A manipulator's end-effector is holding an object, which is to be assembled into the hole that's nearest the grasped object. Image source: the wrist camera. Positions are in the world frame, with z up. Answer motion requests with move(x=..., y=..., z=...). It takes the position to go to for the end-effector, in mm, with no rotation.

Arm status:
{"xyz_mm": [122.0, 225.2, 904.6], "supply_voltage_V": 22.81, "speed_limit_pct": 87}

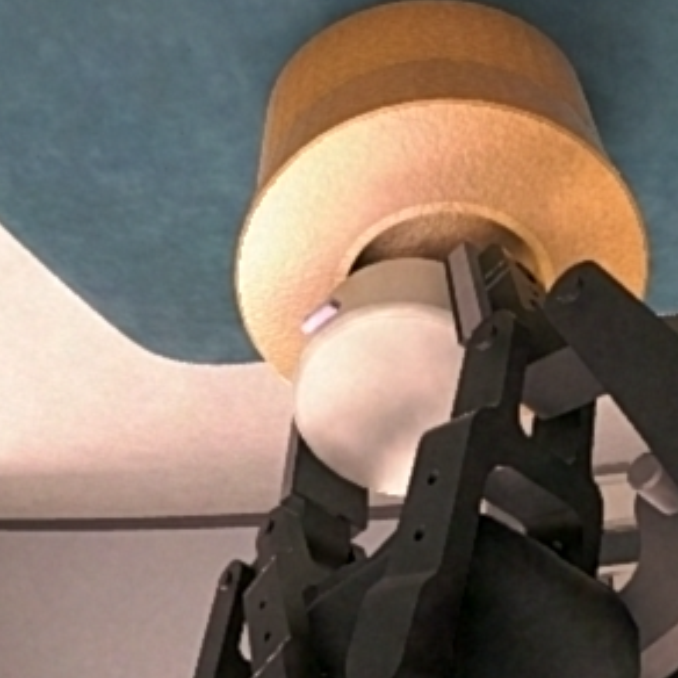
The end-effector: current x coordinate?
122.0 mm
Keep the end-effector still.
move(x=122.0, y=225.2, z=904.6)
